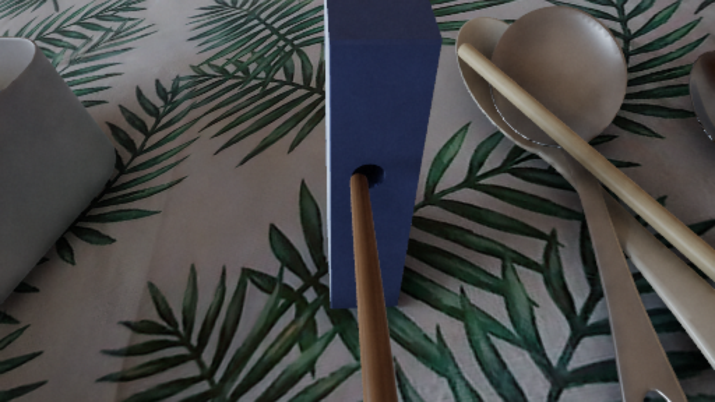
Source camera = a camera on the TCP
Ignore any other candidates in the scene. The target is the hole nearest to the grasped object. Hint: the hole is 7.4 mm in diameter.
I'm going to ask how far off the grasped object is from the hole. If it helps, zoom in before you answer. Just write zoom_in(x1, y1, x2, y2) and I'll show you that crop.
zoom_in(280, 90, 440, 250)
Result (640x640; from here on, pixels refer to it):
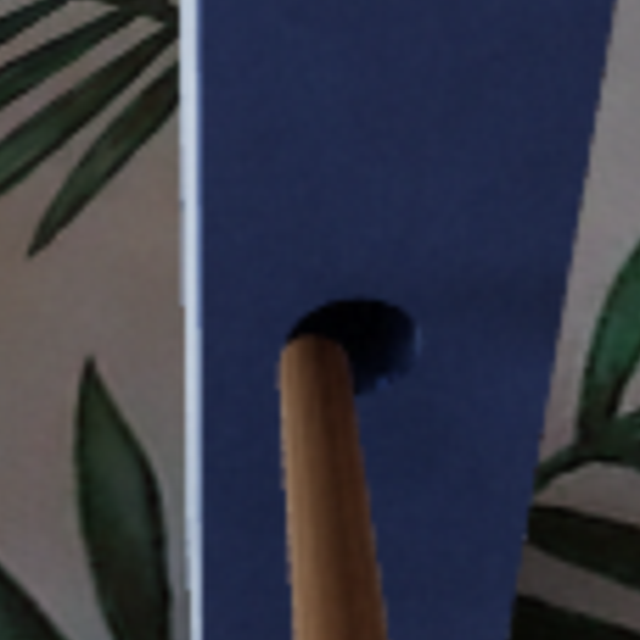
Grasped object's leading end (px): x=312, y=350
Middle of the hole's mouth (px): x=353, y=347
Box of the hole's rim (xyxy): [285, 298, 422, 395]
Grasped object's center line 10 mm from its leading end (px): x=327, y=494
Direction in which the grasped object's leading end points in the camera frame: [-0.07, -0.74, 0.67]
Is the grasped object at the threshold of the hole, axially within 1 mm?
No
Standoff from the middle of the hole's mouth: 3.4 mm
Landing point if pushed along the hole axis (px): x=307, y=306
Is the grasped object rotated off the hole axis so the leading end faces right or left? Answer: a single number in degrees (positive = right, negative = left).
0
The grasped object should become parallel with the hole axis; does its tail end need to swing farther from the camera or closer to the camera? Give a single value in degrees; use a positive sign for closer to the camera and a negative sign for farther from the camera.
0
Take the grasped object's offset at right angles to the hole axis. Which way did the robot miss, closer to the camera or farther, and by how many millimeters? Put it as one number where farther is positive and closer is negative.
-3.5 mm
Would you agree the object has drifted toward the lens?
Yes
